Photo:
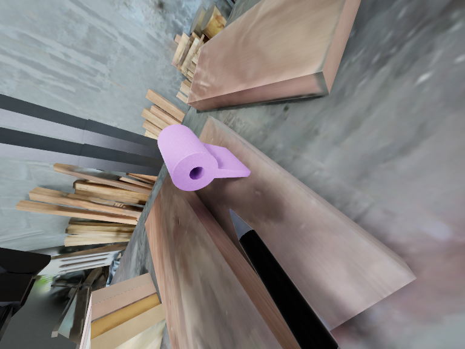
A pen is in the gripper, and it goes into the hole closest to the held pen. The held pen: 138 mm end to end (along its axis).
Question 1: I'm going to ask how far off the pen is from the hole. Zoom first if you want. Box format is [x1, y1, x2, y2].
[140, 130, 300, 290]
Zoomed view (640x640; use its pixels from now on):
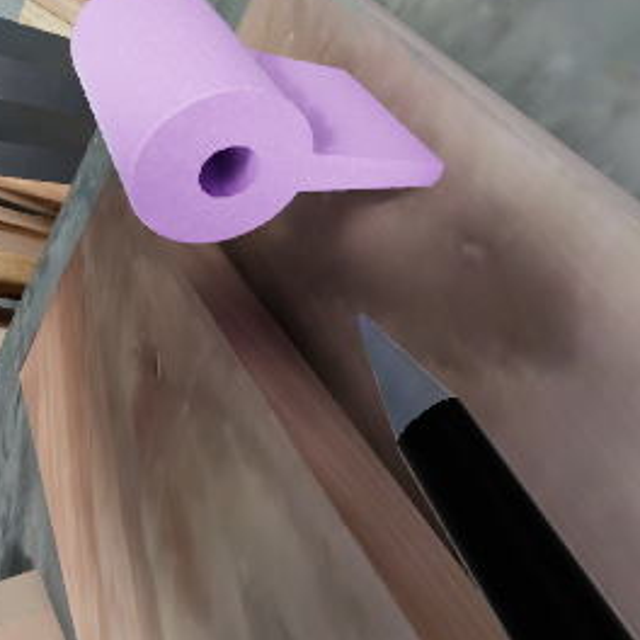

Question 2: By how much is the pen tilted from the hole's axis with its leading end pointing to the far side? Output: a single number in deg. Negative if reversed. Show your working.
If it were straight, the pen would be seen about 63° from end-on
It's seen about 59° from end-on
Its tail end leans 63 - 59 = 4° to the near side, so its leading end points to the far side
Answer: 4

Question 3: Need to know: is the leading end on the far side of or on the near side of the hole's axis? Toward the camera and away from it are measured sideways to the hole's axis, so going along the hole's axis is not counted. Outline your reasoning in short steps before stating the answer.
Leading end at (359, 316), hole at (230, 172)
Gap along the axis ≈ 28.6 mm
Pushed straight in, it lands at (257, 168)
Its miss has a component of 10.8 px to the far side
Scale that way ≈ 5.14 px/mm
Offset = 10.8 / 5.14 = 2.1 mm
Answer: far side

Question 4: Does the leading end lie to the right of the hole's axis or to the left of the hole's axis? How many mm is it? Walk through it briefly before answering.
Leading end at (359, 316), hole at (230, 172)
Gap along the axis ≈ 28.6 mm
Pushed straight in, it lands at (257, 168)
Its miss has a component of 25.0 px right
Scale that way ≈ 7.17 px/mm
Offset = 25.0 / 7.17 = 3.5 mm
Answer: right, 3.5 mm

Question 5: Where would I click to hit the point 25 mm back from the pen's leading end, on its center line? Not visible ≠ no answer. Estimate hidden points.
(506, 542)

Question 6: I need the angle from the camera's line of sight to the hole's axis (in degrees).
43°

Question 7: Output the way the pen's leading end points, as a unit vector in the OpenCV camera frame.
[-0.49, -0.56, 0.66]

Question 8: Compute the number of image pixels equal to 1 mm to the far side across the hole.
5.3

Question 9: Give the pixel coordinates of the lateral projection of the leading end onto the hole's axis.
(327, 327)
